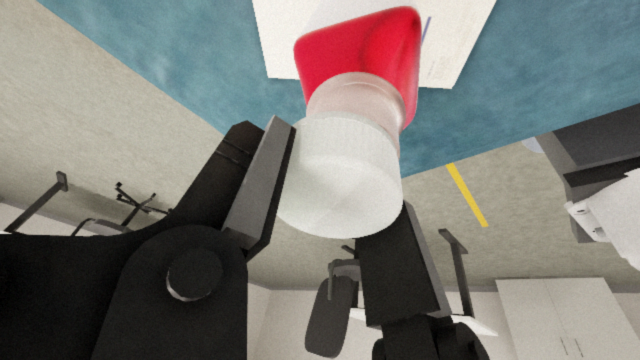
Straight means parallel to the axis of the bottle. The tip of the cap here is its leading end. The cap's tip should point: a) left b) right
b
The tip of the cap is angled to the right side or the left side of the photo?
It is angled to the left side.
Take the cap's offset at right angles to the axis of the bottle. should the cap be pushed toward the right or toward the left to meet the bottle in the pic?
toward the right
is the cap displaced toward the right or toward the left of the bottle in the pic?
toward the left
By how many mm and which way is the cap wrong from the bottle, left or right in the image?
4.4 mm left
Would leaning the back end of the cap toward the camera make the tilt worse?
Yes
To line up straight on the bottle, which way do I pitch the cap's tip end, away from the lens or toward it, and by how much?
Toward the lens, 4°
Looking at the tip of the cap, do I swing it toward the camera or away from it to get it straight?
Toward
